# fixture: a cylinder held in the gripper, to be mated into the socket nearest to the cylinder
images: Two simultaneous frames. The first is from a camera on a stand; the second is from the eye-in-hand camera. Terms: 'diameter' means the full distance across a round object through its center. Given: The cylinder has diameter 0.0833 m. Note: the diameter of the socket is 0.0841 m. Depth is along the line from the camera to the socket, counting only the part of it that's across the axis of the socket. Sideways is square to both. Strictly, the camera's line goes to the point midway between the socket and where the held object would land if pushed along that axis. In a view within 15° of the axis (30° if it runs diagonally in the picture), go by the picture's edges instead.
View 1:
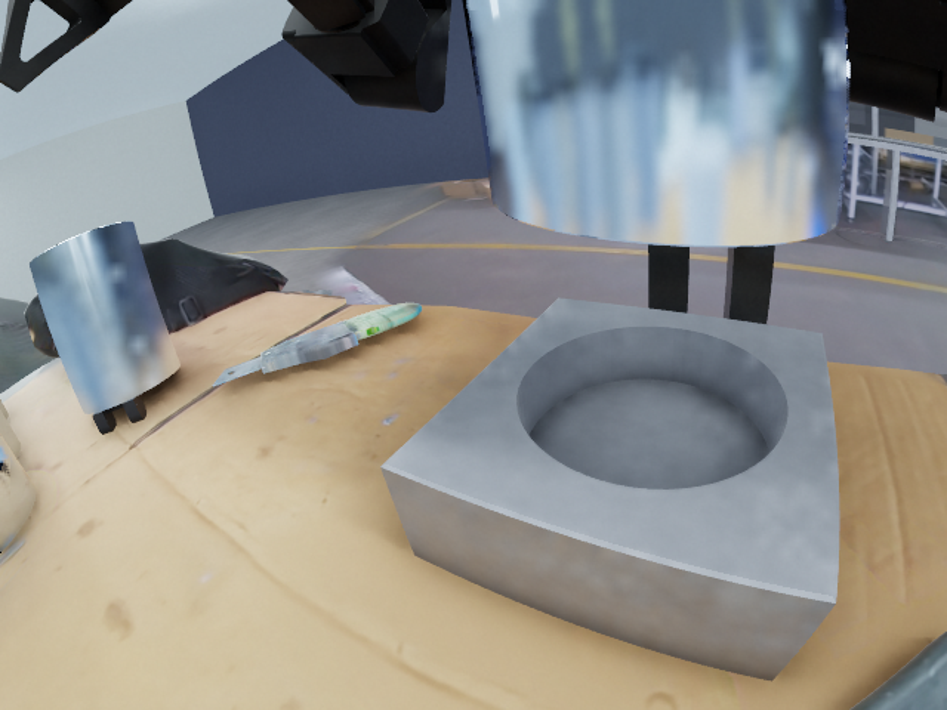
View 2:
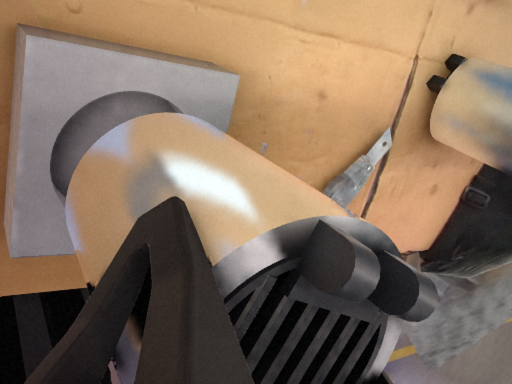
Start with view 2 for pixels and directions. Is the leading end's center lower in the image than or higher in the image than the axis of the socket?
higher

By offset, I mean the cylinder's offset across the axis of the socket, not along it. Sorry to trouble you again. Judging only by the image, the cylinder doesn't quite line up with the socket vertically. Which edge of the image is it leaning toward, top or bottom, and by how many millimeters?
Top, 6.2 mm

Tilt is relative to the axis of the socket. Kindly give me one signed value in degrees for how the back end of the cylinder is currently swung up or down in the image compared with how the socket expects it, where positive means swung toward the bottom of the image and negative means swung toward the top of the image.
-4°

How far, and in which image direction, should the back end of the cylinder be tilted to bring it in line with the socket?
2° to the right

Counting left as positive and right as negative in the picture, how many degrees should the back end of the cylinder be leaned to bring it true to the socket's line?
-2°
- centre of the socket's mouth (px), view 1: (653, 388)
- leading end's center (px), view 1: (666, 187)
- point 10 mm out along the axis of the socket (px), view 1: (655, 359)
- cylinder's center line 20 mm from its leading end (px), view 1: (663, 103)
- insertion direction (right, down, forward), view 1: [0.15, 0.87, 0.47]
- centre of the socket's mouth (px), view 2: (130, 164)
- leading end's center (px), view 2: (163, 202)
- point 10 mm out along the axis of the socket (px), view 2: (135, 171)
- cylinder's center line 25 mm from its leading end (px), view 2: (182, 225)
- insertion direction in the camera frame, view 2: [-0.50, -0.41, 0.76]
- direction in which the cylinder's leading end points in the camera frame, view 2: [-0.48, -0.37, 0.80]
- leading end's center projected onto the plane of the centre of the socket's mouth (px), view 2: (125, 155)
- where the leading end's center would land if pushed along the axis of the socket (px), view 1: (661, 400)

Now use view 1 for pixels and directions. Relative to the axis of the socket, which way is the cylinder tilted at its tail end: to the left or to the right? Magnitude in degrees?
2° right
